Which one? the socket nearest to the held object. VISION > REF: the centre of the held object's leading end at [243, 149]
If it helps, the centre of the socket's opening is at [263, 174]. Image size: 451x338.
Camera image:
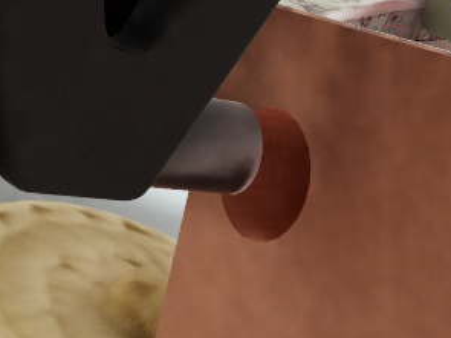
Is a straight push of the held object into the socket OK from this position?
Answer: No. Move the held object 2.4 mm down in the image. Then push it straight in.
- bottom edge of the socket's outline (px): [255, 242]
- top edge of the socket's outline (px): [272, 106]
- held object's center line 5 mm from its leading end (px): [207, 145]
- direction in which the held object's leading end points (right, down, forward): [0.67, -0.02, 0.74]
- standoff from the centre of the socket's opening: 3.5 mm
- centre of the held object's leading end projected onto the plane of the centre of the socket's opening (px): [267, 153]
